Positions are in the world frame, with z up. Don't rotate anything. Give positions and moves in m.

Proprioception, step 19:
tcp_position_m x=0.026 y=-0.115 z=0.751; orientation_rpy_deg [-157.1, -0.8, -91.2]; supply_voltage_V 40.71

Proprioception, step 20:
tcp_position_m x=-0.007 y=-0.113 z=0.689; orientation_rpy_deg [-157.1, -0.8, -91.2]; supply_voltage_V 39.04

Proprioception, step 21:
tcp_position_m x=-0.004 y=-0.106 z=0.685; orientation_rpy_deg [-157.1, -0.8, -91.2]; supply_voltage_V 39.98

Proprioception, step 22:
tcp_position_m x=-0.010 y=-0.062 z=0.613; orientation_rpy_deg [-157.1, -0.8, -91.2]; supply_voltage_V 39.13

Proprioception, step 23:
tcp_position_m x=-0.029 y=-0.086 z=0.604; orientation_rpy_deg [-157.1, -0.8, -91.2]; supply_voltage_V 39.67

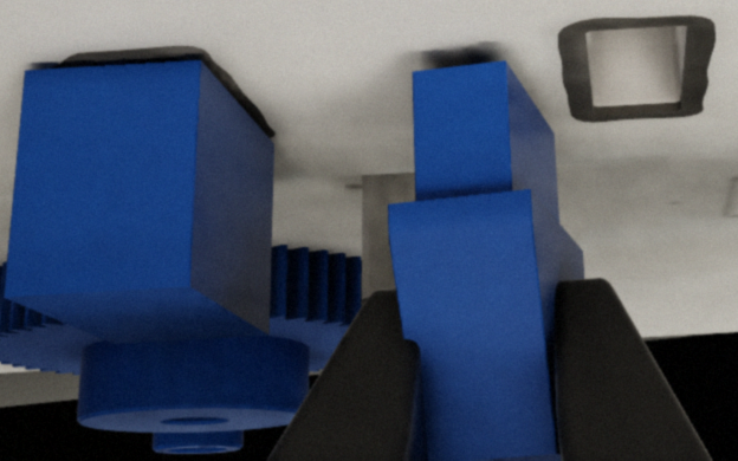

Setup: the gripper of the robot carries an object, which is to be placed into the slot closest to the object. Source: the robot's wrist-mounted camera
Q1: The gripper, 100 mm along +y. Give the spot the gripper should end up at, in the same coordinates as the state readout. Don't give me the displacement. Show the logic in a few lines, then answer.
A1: Now at x=-0.029 y=-0.086 z=0.604
Move by x=0.000 y=0.100 z=0.000
x: -0.029 + 0.000 = -0.029
y: -0.086 + 0.100 = 0.014
z: 0.604 + 0.000 = 0.604
So: x=-0.029 y=0.014 z=0.604
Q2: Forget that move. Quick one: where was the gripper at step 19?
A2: x=0.026 y=-0.115 z=0.751
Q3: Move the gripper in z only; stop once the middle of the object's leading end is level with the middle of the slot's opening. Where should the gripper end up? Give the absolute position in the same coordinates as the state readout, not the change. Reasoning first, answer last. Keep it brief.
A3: Now at x=-0.029 y=-0.086 z=0.604
Move by x=0.000 y=0.000 z=-0.002
x: -0.029 + 0.000 = -0.029
y: -0.086 + 0.000 = -0.086
z: 0.604 - 0.002 = 0.602
So: x=-0.029 y=-0.086 z=0.602
